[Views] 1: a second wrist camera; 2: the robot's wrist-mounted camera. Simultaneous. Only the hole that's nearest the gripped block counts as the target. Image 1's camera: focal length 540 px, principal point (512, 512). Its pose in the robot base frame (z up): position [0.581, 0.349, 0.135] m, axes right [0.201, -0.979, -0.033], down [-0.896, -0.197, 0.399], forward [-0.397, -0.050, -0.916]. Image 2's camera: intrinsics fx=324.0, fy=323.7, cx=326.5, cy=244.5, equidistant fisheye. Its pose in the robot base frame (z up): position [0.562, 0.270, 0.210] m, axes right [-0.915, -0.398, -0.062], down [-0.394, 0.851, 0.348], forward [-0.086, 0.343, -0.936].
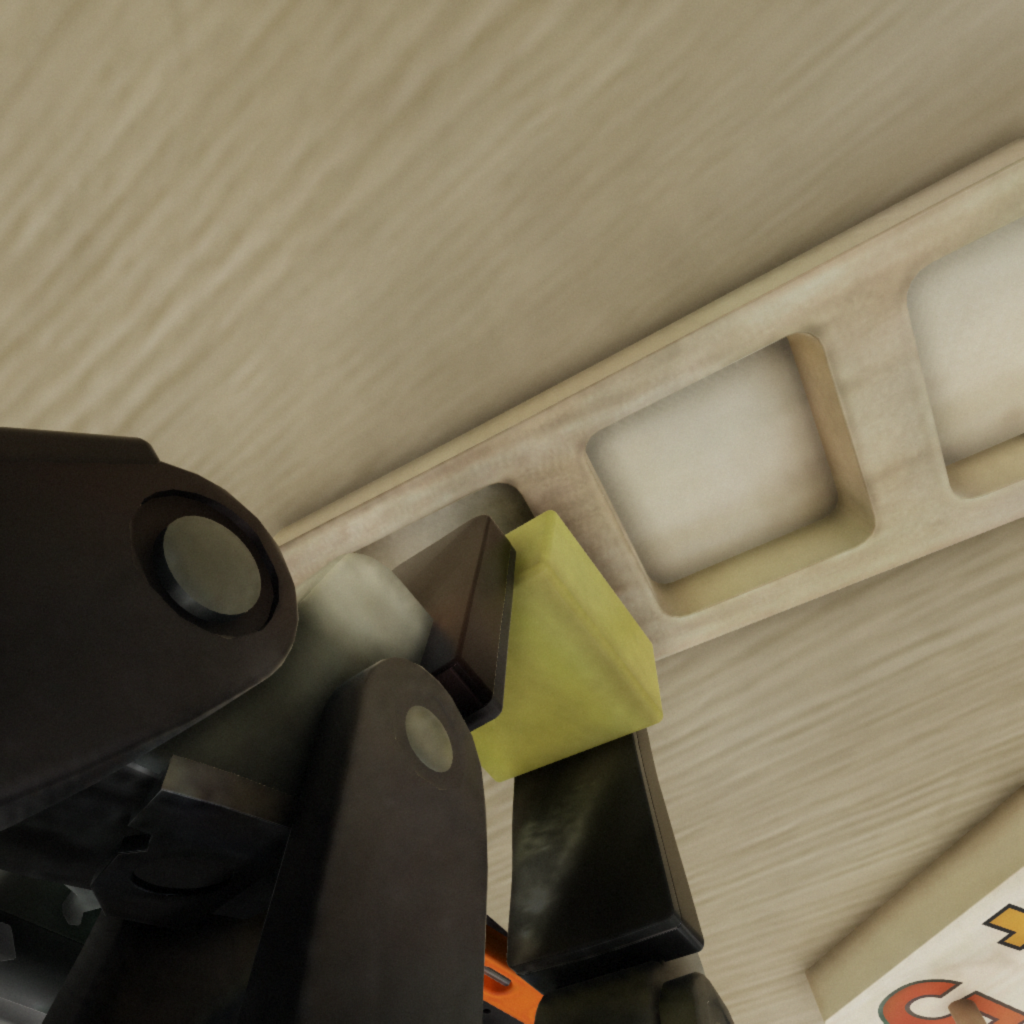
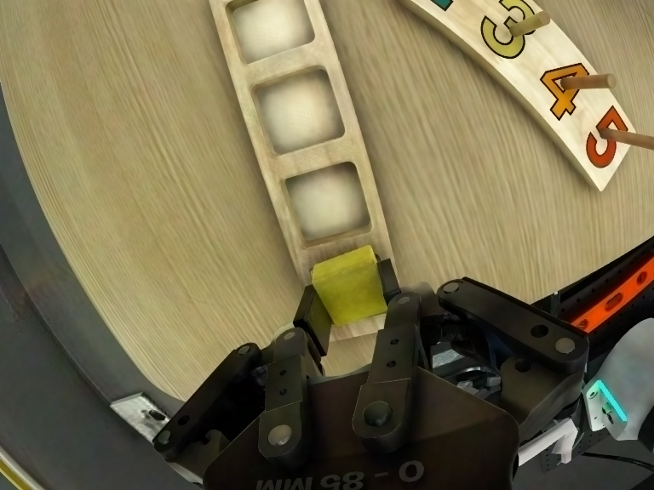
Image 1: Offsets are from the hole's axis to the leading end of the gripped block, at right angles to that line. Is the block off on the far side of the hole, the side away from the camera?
No

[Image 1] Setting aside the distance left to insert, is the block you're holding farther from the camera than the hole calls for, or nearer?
Nearer

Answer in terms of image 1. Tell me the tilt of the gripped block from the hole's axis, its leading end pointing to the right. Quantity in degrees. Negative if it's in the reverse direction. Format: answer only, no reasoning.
+5

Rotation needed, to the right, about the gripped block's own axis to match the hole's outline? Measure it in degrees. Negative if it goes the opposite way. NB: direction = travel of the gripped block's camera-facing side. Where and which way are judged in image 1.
+8

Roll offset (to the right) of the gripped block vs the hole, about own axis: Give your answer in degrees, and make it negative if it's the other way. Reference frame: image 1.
-8

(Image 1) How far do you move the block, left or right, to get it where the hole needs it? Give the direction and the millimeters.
10.7 mm left

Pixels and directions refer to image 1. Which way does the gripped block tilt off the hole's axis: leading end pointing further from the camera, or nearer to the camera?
nearer

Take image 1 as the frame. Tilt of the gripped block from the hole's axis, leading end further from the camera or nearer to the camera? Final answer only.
nearer

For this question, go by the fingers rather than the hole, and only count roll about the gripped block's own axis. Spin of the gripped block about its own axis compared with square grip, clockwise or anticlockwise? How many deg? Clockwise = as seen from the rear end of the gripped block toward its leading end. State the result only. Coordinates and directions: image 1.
anticlockwise, 1 degree

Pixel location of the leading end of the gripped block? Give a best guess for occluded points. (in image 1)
(529, 616)

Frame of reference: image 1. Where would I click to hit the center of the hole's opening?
(470, 609)

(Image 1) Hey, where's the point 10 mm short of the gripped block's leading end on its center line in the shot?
(523, 655)

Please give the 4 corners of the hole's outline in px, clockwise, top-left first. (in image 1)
(323, 566), (511, 474), (609, 650), (436, 718)

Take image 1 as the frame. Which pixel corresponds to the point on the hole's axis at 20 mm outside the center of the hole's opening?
(456, 683)

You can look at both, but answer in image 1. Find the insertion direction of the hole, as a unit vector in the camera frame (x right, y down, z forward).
[0.03, -0.40, 0.92]

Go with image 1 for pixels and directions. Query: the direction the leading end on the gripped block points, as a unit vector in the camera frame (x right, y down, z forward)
[0.13, -0.44, 0.89]

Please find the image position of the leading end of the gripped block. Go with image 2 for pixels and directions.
(352, 277)

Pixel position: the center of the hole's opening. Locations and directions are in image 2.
(352, 291)

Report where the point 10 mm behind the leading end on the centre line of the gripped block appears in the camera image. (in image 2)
(353, 288)

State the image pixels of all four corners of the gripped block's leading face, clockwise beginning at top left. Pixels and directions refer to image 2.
(313, 264), (370, 243), (389, 290), (336, 308)

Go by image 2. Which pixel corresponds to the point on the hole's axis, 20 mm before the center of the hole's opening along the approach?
(352, 310)

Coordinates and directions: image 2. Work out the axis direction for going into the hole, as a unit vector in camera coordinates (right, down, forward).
[0.06, -0.35, 0.94]

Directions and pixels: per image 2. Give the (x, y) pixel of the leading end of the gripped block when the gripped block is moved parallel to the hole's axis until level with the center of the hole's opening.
(352, 272)

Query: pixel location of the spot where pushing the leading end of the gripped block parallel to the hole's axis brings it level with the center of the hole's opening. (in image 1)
(529, 597)

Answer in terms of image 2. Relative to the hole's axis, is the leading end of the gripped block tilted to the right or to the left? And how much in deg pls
left, 1 degree
